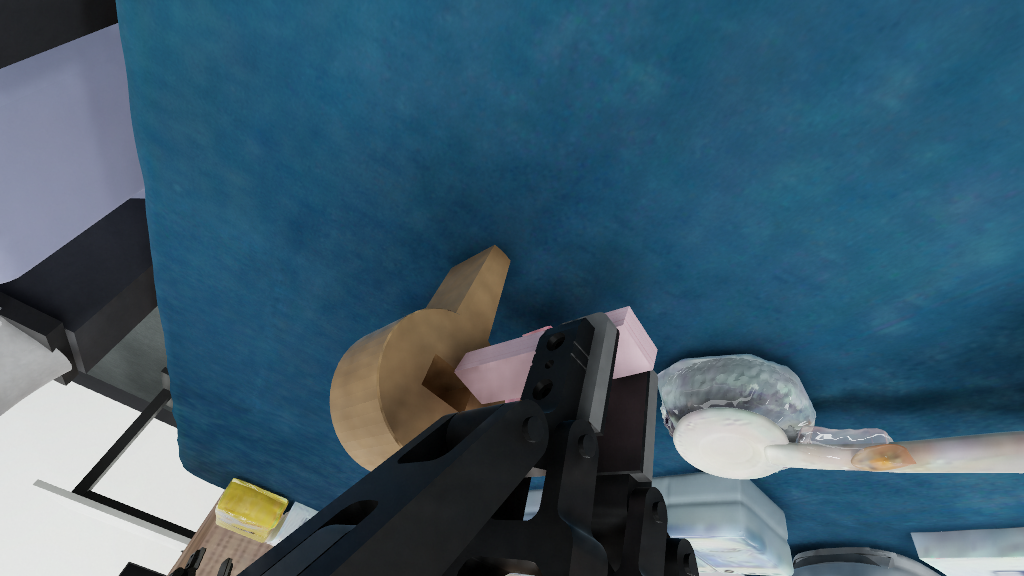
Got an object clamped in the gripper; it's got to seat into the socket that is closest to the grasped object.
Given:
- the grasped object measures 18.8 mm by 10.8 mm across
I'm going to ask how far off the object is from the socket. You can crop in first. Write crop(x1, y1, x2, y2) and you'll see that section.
crop(390, 270, 590, 470)
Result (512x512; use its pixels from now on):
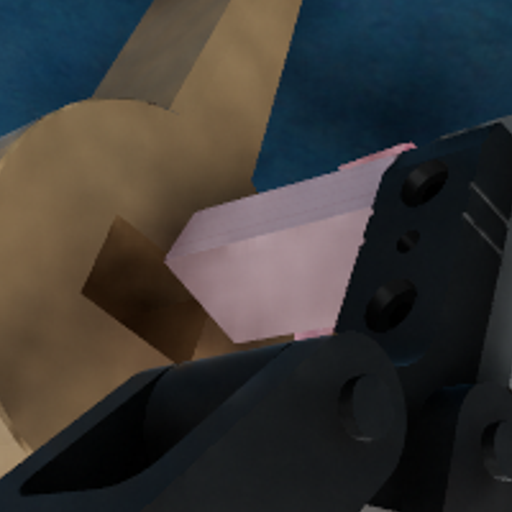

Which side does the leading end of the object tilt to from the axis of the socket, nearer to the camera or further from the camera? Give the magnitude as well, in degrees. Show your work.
If it were straight, the object would be seen about 43° from end-on
It's seen about 44° from end-on
Its back end leans 44 - 43 = 1° further from the camera, so its leading end points nearer to the camera
=> 1 degree nearer

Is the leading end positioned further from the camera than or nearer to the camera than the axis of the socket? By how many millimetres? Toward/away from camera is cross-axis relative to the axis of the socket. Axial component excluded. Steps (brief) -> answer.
Leading end at (214, 277), socket at (151, 292)
Gap along the axis ≈ 2.8 mm
Pushed straight in, it lands at (203, 280)
Its miss has a component of 53.0 px further from the camera
Scale that way ≈ 4.81 px/mm
Offset = 53.0 / 4.81 = 11.0 mm
=> 11.0 mm further

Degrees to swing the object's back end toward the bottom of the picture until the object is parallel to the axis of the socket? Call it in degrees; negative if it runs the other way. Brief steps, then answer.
Leading end at (214, 277)
30 mm back along its center line: (356, 244)
If it were straight, that would be at (354, 237)
The difference has a component of 7.9 px toward the bottom of the picture
At about 7.07 px/mm, that's 7.9 / 7.07 = 1.1 mm
Its back end leans asin(1.1 / 30) = 2° that way, so its leading end points toward the top of the picture
=> -2

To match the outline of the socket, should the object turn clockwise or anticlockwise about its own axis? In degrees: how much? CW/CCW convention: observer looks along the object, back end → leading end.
10 degrees anticlockwise

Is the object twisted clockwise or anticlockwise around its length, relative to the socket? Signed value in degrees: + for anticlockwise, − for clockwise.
-10
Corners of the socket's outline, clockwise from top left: (116, 213), (216, 292), (186, 372), (80, 293)
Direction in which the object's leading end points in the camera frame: [-0.73, 0.28, 0.62]
